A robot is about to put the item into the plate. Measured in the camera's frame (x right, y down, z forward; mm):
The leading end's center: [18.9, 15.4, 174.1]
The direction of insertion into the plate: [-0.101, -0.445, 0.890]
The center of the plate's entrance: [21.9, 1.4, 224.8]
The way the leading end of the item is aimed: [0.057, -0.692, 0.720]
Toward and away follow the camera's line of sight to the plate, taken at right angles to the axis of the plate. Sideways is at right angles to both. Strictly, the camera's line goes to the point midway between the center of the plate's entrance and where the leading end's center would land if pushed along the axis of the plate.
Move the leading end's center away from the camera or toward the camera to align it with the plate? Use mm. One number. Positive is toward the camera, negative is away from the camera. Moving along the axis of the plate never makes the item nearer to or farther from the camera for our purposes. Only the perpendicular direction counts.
-12.5
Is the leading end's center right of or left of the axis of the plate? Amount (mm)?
left, 3.9 mm
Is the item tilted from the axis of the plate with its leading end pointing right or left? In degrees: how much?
right, 14°
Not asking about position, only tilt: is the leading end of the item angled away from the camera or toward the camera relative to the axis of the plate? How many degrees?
toward, 13°
